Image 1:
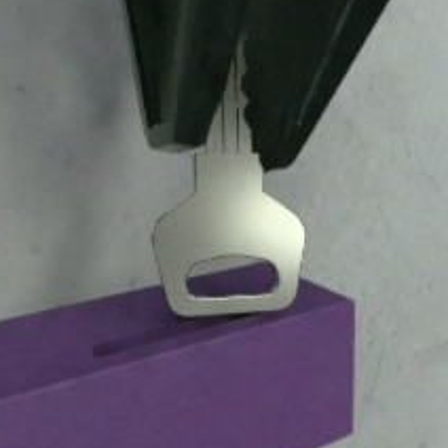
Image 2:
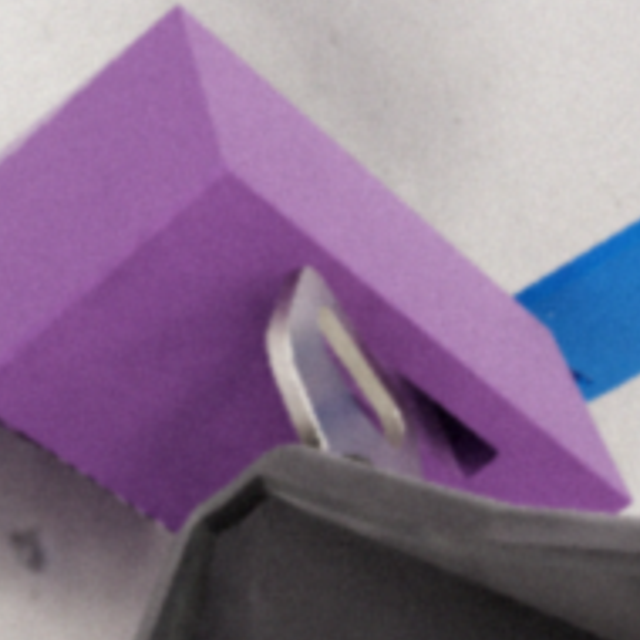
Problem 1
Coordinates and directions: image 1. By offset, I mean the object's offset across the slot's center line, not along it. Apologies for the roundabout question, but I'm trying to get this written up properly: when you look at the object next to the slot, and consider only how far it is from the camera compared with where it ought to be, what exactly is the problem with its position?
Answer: It's too far from the camera

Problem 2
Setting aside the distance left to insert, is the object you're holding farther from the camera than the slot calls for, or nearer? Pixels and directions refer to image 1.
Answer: Farther

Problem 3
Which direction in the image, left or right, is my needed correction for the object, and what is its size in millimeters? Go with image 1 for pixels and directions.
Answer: Left, 9.1 mm

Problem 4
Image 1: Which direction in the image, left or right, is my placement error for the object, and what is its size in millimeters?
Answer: Right, 9.1 mm

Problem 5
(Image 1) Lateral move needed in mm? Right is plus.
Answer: -9.1 mm

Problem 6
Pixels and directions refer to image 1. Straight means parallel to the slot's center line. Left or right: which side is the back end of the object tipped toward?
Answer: Right

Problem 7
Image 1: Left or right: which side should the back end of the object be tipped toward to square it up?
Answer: Left

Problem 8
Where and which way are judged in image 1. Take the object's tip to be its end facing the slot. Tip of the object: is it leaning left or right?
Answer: Left.

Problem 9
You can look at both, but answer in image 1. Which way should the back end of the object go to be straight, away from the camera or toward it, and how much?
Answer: Toward the camera, 13 degrees.

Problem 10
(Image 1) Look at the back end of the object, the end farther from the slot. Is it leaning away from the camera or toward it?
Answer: Away

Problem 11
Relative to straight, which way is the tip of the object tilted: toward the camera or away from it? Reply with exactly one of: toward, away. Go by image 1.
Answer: toward
